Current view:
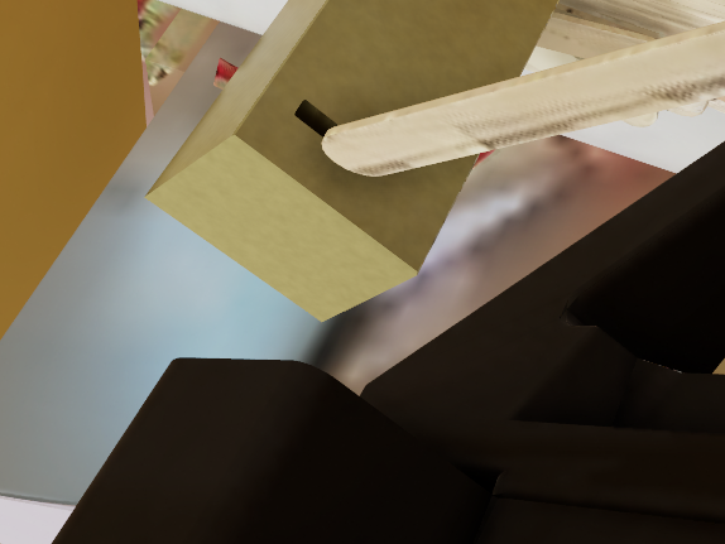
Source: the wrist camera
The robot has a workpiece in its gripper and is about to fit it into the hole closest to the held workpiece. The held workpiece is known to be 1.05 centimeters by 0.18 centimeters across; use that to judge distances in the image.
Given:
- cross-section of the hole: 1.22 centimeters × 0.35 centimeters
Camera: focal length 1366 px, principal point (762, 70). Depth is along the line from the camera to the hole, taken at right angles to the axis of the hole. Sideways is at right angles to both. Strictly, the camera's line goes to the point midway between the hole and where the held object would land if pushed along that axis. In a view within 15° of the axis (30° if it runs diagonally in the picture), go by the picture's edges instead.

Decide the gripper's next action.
Tilt the workpiece's back end 12° up in the image, pivoting on its leading end. Turn it 8° clockwise, as seen from its back end. Move the workpiece 4 mm up in the image and 10 mm farther from the camera. Then push it straight in.

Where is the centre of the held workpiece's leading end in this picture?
(336, 157)

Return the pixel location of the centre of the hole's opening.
(330, 130)

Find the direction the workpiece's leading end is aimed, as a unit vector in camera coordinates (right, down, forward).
[-0.81, 0.20, 0.55]

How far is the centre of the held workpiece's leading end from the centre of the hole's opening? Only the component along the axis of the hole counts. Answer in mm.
11 mm

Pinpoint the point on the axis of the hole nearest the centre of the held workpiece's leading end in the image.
(370, 105)

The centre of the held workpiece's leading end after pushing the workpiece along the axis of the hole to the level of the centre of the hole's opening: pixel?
(295, 182)
